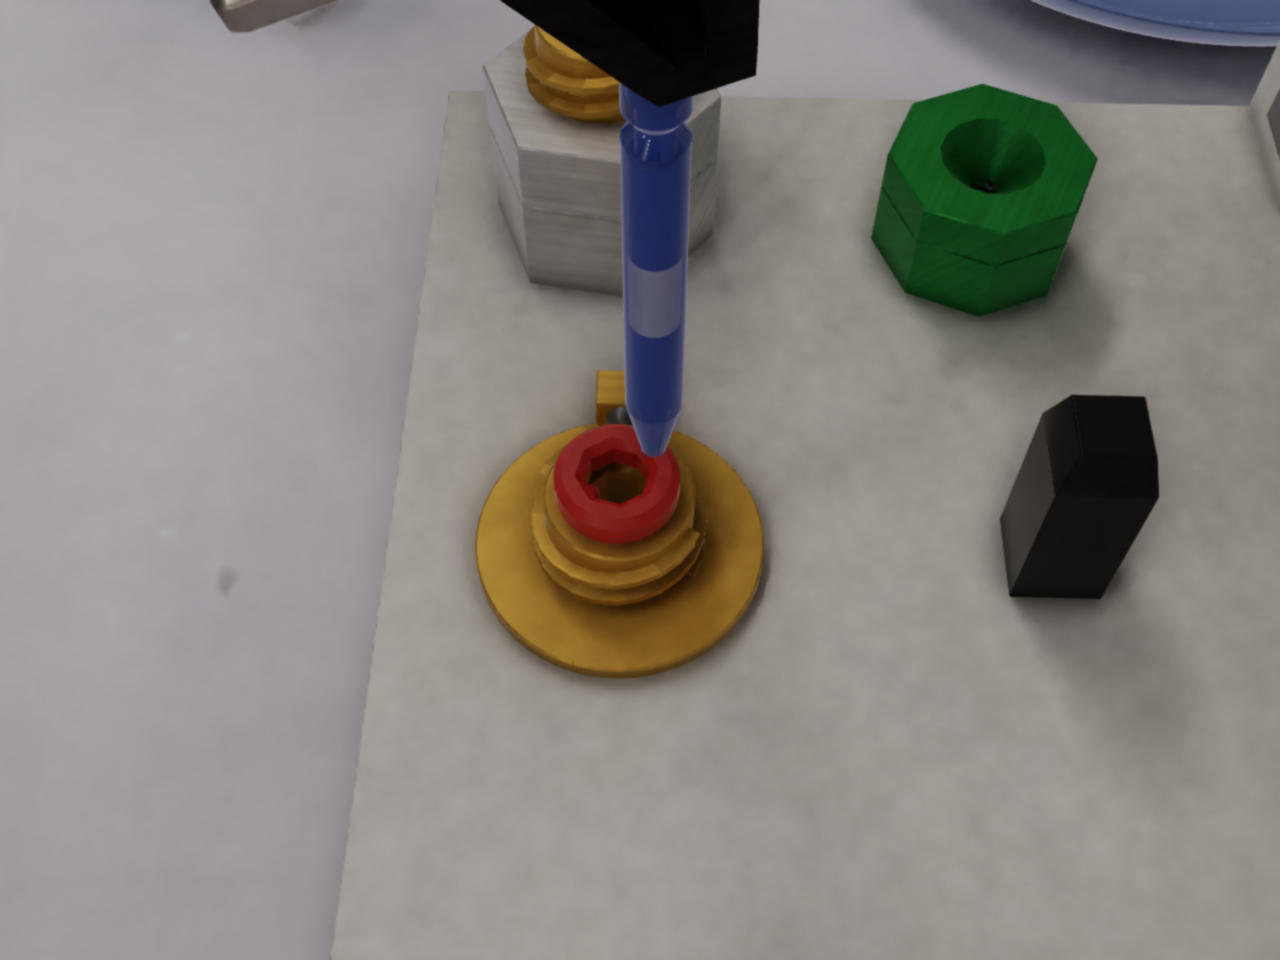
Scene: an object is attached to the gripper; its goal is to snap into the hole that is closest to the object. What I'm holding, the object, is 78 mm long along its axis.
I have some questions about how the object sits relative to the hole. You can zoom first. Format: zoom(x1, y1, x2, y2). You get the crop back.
zoom(580, 310, 810, 540)
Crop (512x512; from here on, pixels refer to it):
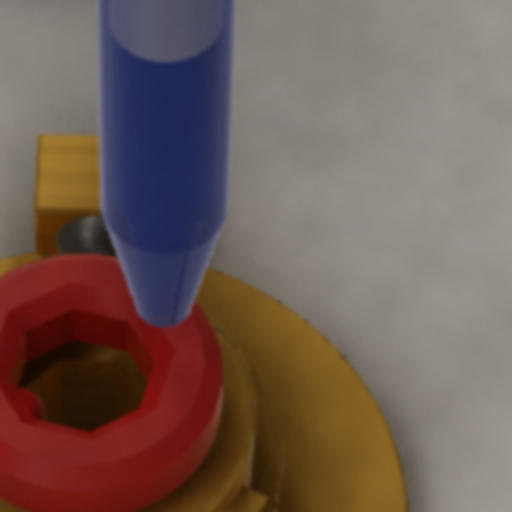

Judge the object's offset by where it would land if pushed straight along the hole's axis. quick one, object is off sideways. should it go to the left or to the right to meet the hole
to the left

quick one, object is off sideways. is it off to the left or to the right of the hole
to the right

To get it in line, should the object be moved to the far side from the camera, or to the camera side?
To the camera side, 1.5 mm.

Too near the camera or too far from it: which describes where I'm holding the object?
Too far from it.

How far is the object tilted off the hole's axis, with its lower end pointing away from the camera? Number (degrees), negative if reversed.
-2

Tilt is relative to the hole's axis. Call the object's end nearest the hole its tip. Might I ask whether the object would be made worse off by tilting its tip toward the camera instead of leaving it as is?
Yes
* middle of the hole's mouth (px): [81, 359]
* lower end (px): [163, 307]
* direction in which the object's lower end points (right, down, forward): [0.00, 0.56, 0.83]
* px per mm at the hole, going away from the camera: 13.2
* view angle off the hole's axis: 33 deg

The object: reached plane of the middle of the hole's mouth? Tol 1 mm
no
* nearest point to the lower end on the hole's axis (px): [80, 327]
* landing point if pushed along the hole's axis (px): [163, 339]
